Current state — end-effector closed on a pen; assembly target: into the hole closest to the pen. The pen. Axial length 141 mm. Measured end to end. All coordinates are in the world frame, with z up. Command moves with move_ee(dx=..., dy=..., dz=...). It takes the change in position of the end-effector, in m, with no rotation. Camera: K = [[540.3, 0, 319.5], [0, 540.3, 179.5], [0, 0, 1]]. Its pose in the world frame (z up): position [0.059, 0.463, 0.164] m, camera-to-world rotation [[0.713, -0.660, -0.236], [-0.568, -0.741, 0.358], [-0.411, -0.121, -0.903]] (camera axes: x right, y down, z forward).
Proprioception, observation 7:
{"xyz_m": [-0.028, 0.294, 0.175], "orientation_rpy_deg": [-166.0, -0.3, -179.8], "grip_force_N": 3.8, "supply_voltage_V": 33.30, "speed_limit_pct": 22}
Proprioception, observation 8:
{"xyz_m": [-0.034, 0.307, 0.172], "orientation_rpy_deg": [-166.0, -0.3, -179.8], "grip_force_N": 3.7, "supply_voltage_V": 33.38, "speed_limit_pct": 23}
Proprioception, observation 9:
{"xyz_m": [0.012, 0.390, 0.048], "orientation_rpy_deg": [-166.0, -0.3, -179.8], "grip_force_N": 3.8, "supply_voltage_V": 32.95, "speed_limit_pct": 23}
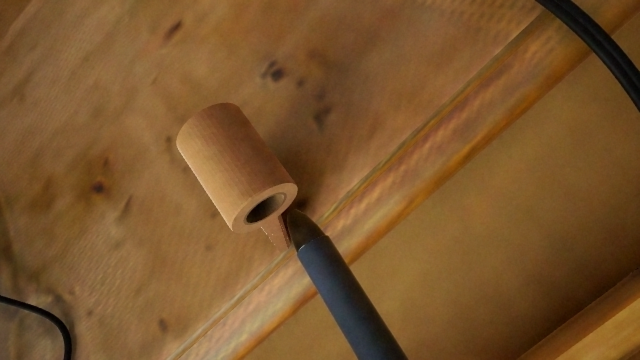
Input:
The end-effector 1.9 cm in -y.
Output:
move_ee(dx=0.000, dy=-0.019, dz=0.000)
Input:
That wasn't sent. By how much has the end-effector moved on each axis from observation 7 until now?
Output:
[0.040, 0.096, -0.127]
